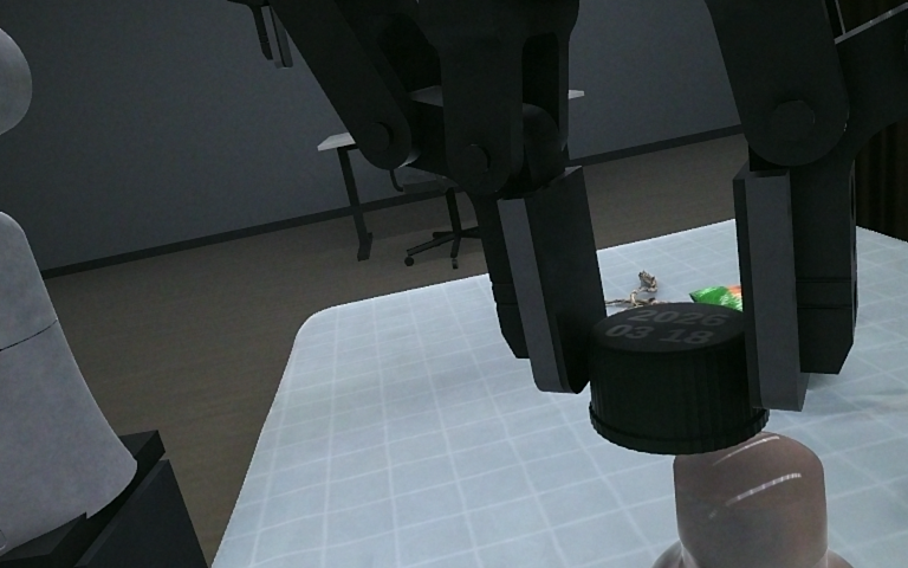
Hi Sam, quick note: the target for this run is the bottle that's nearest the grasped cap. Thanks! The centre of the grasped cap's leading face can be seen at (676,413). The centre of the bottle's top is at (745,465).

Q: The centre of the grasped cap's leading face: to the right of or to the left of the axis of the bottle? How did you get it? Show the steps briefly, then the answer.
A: Bottom at (676,413), bottle at (745,465)
Gap along the axis ≈ 11.0 mm
Pushed straight on, it lands at (682,466)
Its miss has a component of 62.7 px left
Scale that way ≈ 5.86 px/mm
Offset = 62.7 / 5.86 = 10.7 mm
So: Left
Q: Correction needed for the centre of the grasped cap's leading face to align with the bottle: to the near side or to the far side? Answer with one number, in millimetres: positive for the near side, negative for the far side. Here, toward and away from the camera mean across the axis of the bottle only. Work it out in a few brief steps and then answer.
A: Bottom at (676,413), bottle at (745,465)
Gap along the axis ≈ 11.0 mm
Pushed straight on, it lands at (682,466)
Its miss has a component of 0.0 px to the far side
Scale that way ≈ 3.17 px/mm
Offset = 0.0 / 3.17 = 0.0 mm
So: 0.0
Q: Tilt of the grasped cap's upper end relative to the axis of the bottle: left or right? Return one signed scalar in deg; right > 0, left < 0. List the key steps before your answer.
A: Bottom at (676,413)
10 mm back along its center line: (671,361)
If it were straight, that would be at (670,362)
The difference has a component of 0.7 px right
At about 5.95 px/mm, that's 0.7 / 5.95 = 0.1 mm
Its upper end leans asin(0.1 / 10) = 1° that way, so its bottom points left
So: 1
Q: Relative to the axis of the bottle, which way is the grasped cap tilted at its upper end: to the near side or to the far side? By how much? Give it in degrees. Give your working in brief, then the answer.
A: If it were straight, the grasped cap would be seen about 60° from end-on
It's seen about 64° from end-on
Its upper end leans 64 - 60 = 4° to the far side, so its bottom points to the near side
So: Far side, 4°
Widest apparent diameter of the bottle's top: 151 px
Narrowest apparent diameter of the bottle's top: 80 px
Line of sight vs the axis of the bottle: 56°
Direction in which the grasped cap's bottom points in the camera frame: [0.17, 0.96, 0.24]
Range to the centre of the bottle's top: 13.9 cm
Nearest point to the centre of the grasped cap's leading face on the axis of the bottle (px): (740,411)
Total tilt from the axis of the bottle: 4°
